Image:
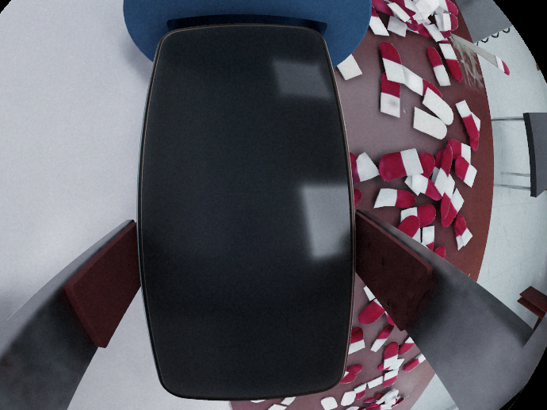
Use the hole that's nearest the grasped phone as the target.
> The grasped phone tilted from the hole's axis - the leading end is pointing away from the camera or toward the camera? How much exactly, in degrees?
toward, 1 degree
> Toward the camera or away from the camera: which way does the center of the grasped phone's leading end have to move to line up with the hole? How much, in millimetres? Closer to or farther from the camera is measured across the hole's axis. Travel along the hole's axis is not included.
away, 0.5 mm
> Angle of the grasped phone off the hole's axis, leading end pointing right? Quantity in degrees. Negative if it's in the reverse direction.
-2
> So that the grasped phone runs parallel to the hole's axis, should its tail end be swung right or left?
left
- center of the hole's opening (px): (247, 25)
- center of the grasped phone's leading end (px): (241, 30)
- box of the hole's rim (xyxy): [165, 20, 328, 42]
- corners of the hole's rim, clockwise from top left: (165, 20), (328, 23), (320, 42), (172, 40)
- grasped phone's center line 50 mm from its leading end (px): (242, 111)
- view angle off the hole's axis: 38 degrees
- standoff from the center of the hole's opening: 5.4 mm
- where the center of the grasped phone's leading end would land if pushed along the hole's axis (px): (241, 24)
